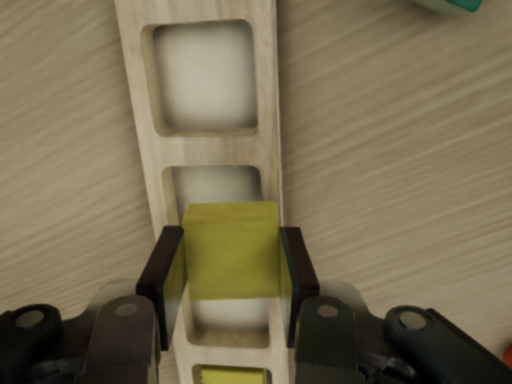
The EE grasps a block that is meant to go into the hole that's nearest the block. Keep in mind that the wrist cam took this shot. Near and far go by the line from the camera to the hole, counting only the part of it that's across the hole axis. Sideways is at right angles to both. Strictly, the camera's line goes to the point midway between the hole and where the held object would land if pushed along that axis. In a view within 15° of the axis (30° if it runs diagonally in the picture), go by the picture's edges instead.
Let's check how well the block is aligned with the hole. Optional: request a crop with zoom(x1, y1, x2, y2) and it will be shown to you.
zoom(100, 80, 350, 330)
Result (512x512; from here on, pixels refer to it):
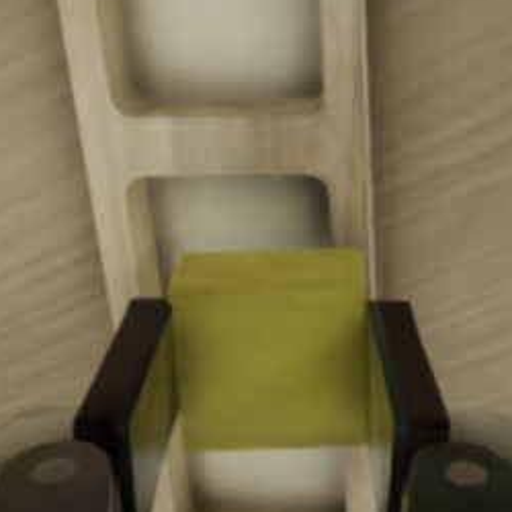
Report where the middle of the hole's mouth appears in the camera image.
(233, 270)
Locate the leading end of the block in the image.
(274, 325)
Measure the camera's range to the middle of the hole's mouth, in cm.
15.6 cm
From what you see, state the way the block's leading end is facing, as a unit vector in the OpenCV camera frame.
[-0.02, -0.36, 0.93]
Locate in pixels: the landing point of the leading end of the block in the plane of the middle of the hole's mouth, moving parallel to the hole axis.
(285, 296)
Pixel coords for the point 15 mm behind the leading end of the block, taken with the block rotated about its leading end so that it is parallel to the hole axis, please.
(258, 369)
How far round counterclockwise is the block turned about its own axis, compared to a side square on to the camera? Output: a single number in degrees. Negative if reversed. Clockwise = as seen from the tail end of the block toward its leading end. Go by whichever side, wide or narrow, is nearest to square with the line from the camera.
6.8
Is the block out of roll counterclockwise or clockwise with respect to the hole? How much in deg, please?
clockwise, 1.3 degrees
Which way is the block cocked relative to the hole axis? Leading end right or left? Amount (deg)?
left, 6.9 degrees
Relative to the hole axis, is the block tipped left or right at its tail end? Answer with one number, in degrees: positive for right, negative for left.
6.9
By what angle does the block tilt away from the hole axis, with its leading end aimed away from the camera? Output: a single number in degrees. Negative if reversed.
4.0
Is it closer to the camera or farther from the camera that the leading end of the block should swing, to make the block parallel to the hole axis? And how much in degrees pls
closer, 4.0 degrees
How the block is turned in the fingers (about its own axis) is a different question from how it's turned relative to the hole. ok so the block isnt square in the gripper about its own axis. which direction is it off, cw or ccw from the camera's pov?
ccw
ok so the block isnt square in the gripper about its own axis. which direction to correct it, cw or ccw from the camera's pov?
cw
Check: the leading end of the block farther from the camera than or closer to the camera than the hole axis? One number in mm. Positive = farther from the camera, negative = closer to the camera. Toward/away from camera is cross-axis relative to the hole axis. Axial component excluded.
0.7
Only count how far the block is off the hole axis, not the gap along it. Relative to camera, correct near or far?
Near
